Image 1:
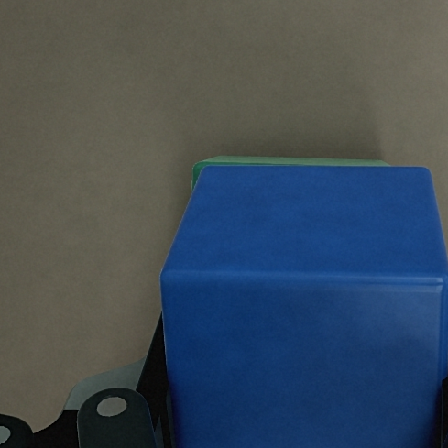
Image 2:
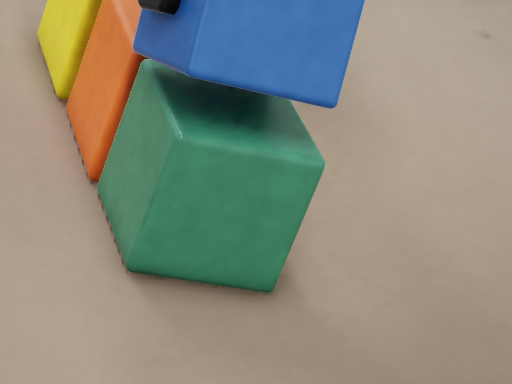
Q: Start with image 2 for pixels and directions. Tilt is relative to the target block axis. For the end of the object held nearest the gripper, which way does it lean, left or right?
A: left

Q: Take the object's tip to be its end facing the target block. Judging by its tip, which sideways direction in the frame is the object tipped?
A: Right

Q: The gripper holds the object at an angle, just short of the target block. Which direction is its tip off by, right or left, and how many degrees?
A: Right, 6.5 degrees

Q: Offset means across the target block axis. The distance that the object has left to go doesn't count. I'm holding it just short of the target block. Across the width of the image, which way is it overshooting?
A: To the left.

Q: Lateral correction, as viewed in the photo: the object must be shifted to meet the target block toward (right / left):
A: Right

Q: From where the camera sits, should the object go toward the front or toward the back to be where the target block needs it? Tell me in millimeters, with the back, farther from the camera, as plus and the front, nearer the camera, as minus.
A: +4.8 mm

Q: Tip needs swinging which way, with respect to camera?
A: Away from the camera.

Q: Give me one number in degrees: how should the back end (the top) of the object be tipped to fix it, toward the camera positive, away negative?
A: +18.8°

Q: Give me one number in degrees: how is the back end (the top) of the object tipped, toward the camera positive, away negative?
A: -18.8°
